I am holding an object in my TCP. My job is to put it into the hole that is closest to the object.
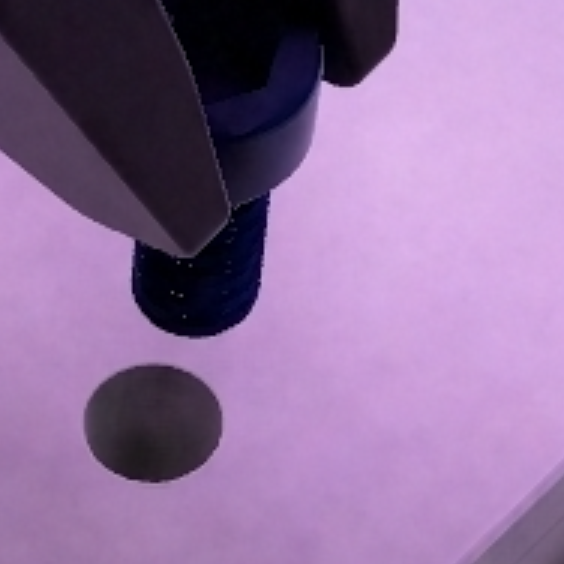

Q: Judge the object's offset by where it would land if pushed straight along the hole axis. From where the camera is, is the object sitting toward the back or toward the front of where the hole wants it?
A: front
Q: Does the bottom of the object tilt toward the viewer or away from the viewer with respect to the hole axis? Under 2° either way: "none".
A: Away
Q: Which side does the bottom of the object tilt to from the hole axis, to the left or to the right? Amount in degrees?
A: Left, 4°
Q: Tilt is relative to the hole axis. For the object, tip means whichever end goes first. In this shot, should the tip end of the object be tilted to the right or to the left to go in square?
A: It should be tilted to the right.
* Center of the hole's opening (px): [152, 422]
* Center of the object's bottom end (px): [195, 285]
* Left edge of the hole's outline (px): [83, 423]
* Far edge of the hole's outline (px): [151, 364]
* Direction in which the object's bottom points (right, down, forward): [-0.08, 0.49, 0.87]
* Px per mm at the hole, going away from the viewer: 12.8
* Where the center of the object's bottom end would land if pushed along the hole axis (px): [197, 440]
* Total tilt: 6°
